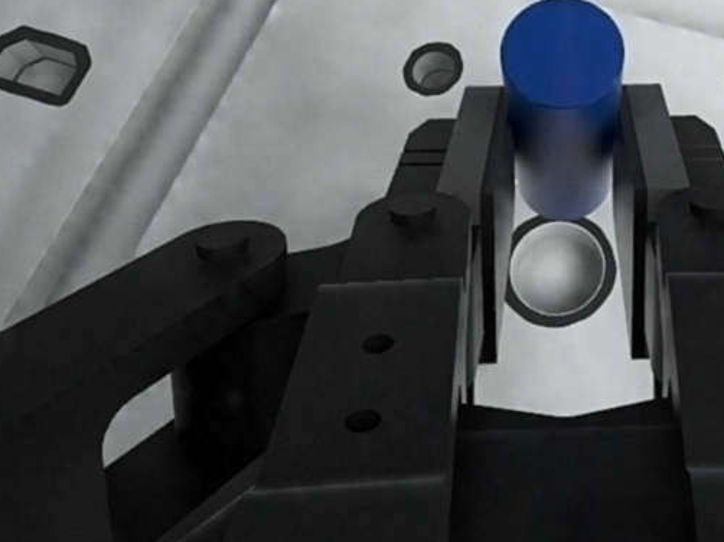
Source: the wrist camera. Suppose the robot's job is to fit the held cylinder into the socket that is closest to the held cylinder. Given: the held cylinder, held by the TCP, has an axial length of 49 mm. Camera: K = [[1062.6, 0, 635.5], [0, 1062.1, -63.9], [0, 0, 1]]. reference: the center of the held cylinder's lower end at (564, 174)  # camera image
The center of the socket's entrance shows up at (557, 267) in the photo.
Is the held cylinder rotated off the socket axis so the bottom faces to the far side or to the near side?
Far side
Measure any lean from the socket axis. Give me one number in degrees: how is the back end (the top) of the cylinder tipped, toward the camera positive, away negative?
+3.5°
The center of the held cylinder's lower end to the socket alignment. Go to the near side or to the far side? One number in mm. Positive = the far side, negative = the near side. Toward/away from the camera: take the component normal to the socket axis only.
-6.6
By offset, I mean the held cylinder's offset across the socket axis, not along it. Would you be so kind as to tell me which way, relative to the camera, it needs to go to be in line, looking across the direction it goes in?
Toward the camera
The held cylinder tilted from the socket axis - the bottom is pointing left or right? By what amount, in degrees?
2.8 degrees left
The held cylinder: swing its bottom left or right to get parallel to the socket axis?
Right
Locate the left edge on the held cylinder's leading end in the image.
(517, 184)
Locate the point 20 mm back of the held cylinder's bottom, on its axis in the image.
(563, 131)
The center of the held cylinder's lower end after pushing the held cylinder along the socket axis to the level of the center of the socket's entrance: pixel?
(573, 228)
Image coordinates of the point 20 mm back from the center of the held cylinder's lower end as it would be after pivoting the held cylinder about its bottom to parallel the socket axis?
(556, 125)
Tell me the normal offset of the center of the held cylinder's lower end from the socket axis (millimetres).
7.9
